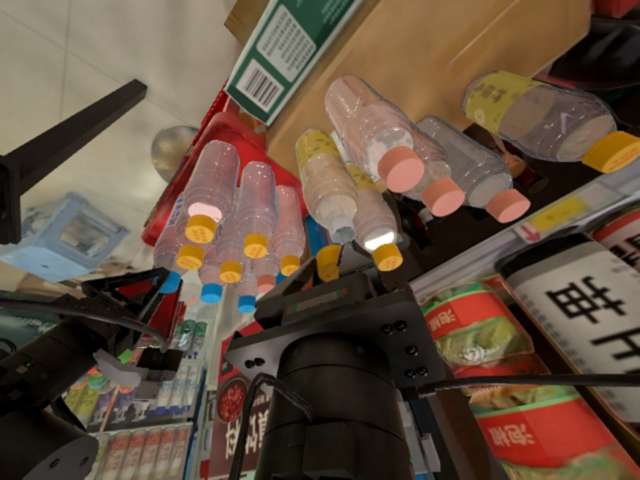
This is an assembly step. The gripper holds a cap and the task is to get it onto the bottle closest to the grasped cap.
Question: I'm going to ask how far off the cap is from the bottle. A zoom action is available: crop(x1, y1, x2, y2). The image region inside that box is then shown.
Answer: crop(280, 180, 380, 280)
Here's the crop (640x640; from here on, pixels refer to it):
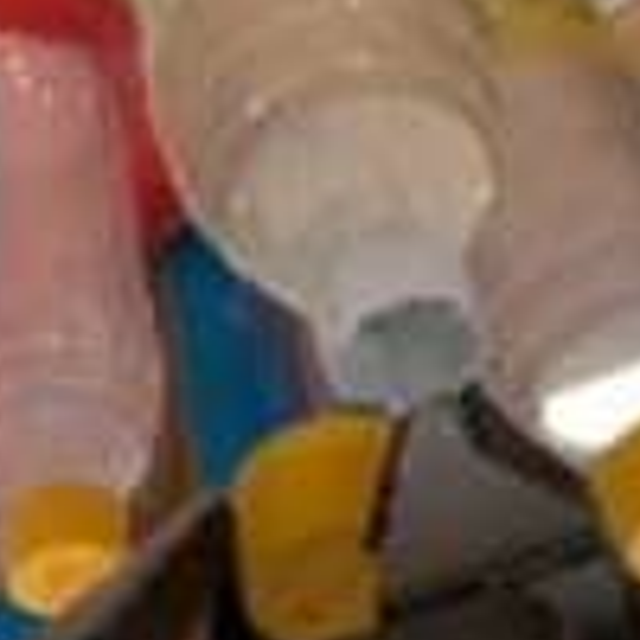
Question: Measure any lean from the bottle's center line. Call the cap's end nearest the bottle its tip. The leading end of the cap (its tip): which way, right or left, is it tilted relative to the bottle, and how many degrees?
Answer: Right, 5°
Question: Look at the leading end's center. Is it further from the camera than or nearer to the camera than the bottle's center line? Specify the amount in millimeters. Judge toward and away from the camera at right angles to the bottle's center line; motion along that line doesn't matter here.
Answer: 0.9 mm further
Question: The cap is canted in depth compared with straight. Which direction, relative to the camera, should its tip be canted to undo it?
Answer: Toward the camera
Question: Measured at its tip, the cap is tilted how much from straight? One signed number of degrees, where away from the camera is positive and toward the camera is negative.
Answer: +4°
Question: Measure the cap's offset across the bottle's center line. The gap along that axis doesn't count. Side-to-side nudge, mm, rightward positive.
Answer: 14.4 mm
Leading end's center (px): (342, 490)
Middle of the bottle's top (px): (406, 357)
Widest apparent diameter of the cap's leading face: 221 px
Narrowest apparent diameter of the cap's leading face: 143 px
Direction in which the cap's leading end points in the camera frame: [-0.06, -0.70, 0.71]
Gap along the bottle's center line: 20.0 mm
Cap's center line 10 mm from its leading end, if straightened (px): (357, 547)
